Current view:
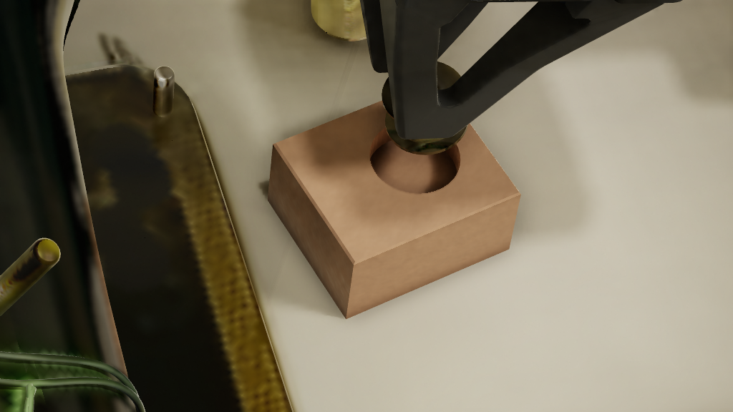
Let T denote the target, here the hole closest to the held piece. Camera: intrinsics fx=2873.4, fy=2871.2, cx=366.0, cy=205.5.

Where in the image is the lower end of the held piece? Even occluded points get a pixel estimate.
(426, 121)

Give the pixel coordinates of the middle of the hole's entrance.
(415, 156)

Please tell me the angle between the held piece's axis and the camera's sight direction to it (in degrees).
37°

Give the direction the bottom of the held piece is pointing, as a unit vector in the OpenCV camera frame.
[0.08, 0.58, 0.81]

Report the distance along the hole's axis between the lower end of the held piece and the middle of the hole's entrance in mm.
9 mm

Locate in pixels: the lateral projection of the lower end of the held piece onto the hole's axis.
(418, 134)

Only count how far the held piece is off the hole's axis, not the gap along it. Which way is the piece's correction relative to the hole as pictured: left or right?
Left

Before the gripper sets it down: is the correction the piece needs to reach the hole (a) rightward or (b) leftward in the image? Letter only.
b

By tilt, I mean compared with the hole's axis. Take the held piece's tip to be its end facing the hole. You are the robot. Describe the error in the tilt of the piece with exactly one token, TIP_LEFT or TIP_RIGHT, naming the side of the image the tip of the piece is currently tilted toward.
TIP_RIGHT

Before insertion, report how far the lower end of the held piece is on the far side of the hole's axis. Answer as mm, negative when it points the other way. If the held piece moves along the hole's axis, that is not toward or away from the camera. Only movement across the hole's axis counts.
4

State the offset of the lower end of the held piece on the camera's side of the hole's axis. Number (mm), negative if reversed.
-4

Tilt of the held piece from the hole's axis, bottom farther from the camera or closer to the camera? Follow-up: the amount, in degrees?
farther, 2°
